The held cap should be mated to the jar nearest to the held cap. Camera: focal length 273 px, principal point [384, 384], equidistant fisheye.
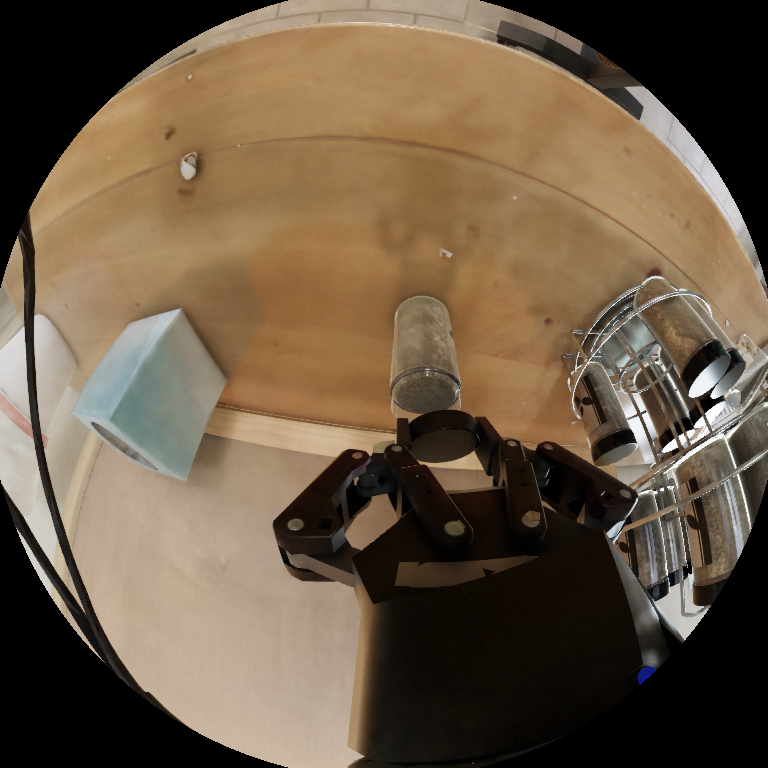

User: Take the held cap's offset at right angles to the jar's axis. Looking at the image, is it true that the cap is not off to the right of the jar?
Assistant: No
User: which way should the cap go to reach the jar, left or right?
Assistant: left
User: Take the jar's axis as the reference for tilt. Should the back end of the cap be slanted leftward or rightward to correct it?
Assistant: It should be slanted leftward.
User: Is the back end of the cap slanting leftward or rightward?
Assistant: It slants rightward.
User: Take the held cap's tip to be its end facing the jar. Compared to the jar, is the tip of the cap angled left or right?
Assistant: Left.
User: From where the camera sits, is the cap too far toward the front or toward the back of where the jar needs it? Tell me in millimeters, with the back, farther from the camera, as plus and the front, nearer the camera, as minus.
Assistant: +19 mm
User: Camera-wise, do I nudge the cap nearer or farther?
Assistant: nearer
